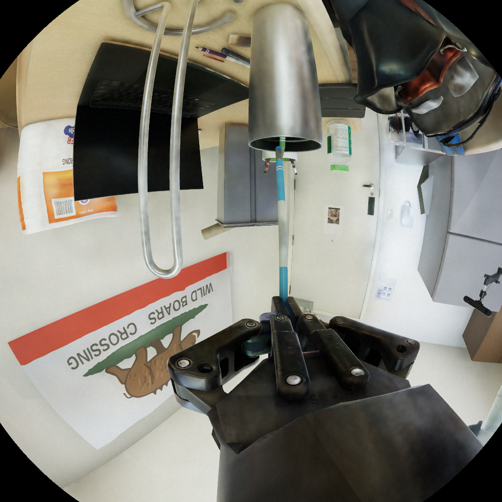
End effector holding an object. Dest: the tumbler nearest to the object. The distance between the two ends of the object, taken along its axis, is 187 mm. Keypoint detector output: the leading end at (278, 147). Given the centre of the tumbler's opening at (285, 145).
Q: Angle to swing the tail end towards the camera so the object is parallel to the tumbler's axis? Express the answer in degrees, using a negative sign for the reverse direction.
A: -32.1
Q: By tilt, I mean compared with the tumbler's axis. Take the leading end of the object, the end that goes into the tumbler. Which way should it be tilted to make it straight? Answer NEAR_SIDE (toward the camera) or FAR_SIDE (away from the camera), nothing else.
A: NEAR_SIDE
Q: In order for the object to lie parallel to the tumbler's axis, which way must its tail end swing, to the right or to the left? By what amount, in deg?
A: left, 3.1°
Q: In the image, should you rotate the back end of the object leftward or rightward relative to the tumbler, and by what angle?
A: Leftward, 3.1°
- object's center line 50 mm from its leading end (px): (280, 185)
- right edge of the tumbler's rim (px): (320, 147)
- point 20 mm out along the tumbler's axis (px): (285, 163)
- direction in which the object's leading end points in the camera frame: [0.02, -0.96, 0.27]
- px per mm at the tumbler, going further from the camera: 0.2
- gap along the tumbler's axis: 2.2 mm
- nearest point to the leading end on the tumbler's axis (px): (285, 147)
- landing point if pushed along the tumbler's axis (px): (278, 145)
